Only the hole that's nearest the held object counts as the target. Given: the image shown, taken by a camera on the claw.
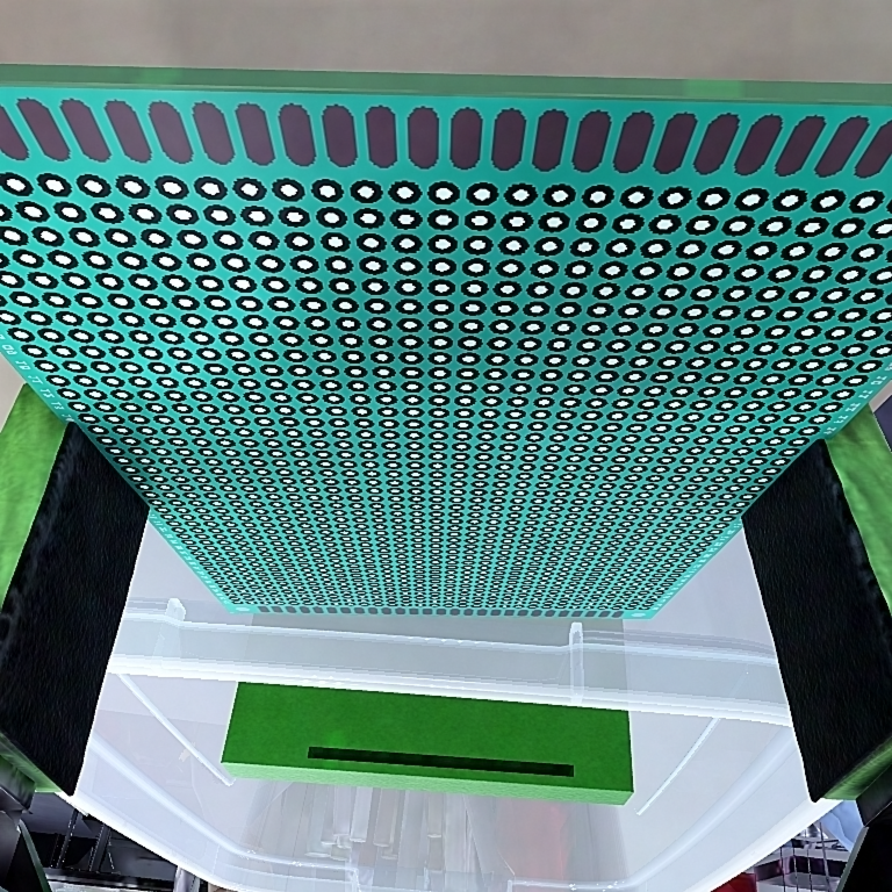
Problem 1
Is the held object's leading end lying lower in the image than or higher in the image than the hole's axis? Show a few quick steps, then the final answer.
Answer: Leading end at [441, 612], hole at [440, 761]
Gap along the axis ≈ 115.5 mm
Pushed straight in, it lands at [441, 771]
Its miss has a component of 9.9 px down in the image
Scale that way ≈ 3.39 px/mm
Offset = 9.9 / 3.39 = 2.9 mm
Final answer: lower
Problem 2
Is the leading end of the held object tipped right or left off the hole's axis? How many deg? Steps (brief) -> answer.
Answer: Leading end at [441, 612]
50 mm back along its center line: [445, 519]
If it were straight, that would be at [440, 462]
The difference has a component of 5.4 px right
At about 7.26 px/mm, that's 5.4 / 7.26 = 0.7 mm
Its rear end leans asin(0.7 / 50) = 1° that way, so its leading end points left
Final answer: left, 1°
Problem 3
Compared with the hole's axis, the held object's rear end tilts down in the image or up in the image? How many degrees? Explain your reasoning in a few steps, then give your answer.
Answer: Leading end at [441, 612]
50 mm back along its center line: [445, 519]
If it were straight, that would be at [440, 462]
The difference has a component of 53.4 px down in the image
At about 6.11 px/mm, that's 53.4 / 6.11 = 8.7 mm
Its rear end leans asin(8.7 / 50) = 10° that way, so its leading end points up in the image
Final answer: down, 10°
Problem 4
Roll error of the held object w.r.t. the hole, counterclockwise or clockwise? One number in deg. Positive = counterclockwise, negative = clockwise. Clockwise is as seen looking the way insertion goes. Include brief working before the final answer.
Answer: Across its leading end, its midline runs from [230, 609] to [649, 615]
Matched to the hole, that would run from [232, 597] to [650, 627]
So it's rolled about 3° counterclockwise
Final answer: +3
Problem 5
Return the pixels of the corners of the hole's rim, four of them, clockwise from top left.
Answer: [309, 746], [573, 765], [573, 776], [307, 757]
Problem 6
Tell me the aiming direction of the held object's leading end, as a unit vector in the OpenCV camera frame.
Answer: [-0.02, 0.44, 0.90]
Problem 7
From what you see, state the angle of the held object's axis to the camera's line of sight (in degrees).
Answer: 14°
